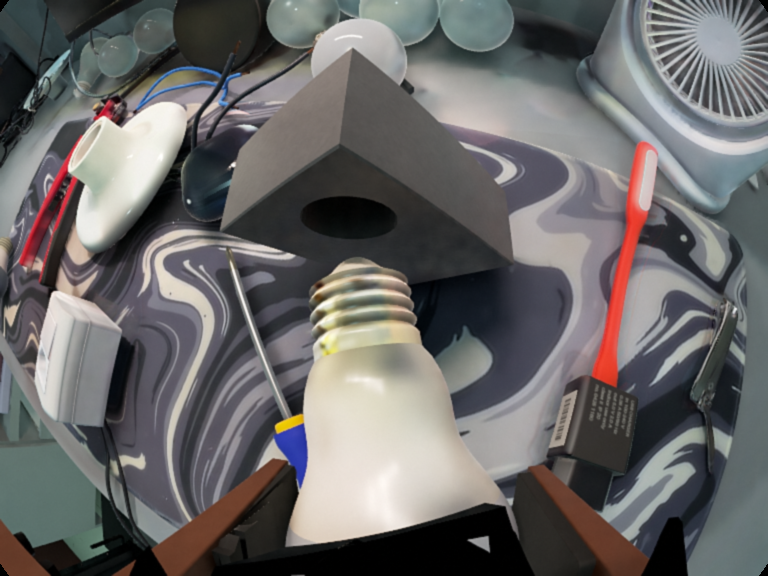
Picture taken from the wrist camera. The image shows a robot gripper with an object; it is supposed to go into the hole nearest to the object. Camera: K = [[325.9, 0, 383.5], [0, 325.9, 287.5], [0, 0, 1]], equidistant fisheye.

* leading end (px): (354, 263)
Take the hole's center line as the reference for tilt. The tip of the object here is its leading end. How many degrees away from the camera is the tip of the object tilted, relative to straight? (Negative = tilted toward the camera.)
9°
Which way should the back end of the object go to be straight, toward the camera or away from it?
Away from the camera, by 9°.
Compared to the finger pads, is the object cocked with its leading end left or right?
left
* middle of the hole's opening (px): (348, 220)
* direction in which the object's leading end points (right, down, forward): [-0.16, -0.91, 0.37]
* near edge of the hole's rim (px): (349, 196)
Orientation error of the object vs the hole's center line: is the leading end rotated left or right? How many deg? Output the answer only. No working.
10 degrees left
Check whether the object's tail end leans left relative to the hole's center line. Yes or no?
no
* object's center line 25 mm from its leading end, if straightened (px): (351, 360)
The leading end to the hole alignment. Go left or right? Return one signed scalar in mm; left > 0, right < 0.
+2
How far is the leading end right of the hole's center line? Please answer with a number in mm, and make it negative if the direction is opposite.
+2
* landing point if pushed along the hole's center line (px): (357, 220)
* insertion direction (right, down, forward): [0.02, -0.97, 0.24]
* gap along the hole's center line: 12 mm
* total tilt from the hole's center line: 13 degrees
